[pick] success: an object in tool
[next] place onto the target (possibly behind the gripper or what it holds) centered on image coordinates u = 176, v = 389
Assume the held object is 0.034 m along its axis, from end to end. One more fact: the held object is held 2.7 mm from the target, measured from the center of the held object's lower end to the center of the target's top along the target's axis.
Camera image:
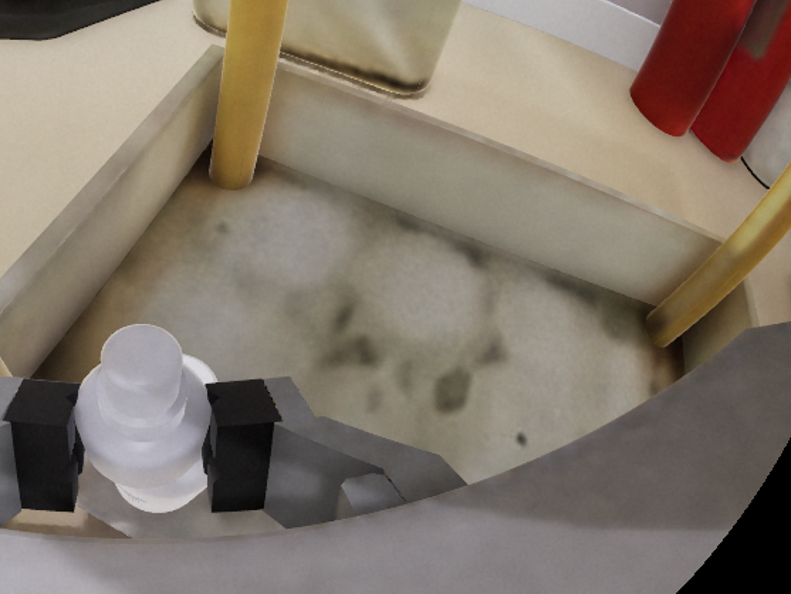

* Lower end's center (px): x=143, y=433
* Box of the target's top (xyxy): [134, 352, 218, 428]
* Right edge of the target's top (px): x=218, y=388
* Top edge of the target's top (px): x=175, y=352
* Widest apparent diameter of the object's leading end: 120 px
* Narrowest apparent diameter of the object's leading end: 105 px
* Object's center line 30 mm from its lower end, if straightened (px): x=143, y=389
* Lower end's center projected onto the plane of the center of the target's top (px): x=143, y=436
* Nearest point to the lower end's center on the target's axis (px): x=177, y=385

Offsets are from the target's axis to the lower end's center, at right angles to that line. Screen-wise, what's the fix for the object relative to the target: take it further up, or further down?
Take it further up on the screen.

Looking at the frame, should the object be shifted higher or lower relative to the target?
Higher

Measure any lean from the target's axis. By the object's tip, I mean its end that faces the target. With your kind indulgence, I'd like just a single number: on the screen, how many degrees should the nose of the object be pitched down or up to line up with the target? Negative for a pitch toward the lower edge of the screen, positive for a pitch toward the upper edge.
+6°

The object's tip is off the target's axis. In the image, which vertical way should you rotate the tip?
Up
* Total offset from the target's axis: 11.7 mm
